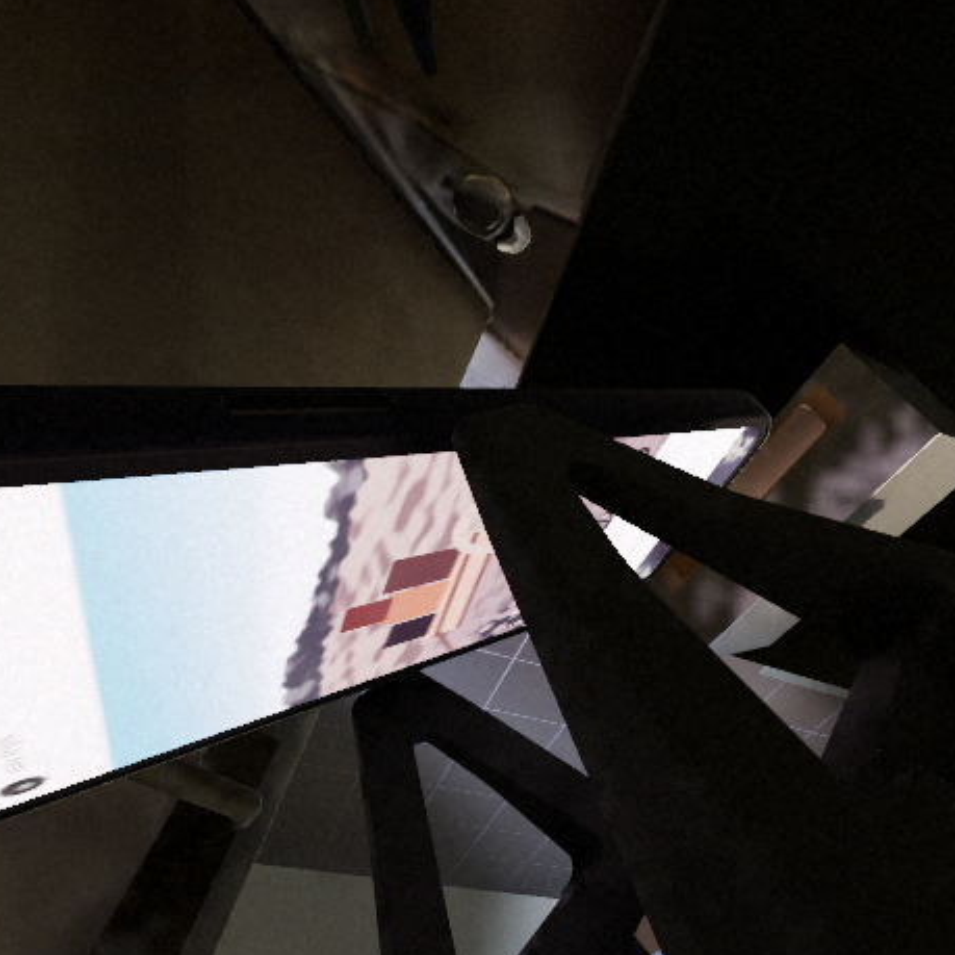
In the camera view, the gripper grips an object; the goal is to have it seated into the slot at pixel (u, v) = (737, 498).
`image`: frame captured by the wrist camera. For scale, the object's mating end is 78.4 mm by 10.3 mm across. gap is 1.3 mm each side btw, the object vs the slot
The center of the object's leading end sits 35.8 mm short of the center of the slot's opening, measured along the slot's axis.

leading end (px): (698, 500)
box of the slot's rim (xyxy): [666, 400, 828, 582]
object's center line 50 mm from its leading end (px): (563, 530)
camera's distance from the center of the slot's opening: 19.9 cm
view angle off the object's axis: 40°
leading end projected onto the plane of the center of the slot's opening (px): (767, 505)
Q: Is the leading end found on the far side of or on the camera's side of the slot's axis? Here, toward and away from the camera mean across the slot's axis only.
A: camera's side
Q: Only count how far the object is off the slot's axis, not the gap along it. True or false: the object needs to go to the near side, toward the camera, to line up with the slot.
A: False
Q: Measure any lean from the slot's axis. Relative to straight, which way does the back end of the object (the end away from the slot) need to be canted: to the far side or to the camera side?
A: Far side
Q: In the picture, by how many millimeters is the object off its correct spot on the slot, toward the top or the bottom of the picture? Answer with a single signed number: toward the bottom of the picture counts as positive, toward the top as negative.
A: +1.6 mm
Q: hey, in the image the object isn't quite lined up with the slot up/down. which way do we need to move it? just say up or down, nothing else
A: up
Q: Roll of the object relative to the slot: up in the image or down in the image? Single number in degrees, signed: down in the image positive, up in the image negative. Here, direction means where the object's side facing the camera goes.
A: +1
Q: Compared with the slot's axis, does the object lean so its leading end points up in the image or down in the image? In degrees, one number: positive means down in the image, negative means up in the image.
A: -11
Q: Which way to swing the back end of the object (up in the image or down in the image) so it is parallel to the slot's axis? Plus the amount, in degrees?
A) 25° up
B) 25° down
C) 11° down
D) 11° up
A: D
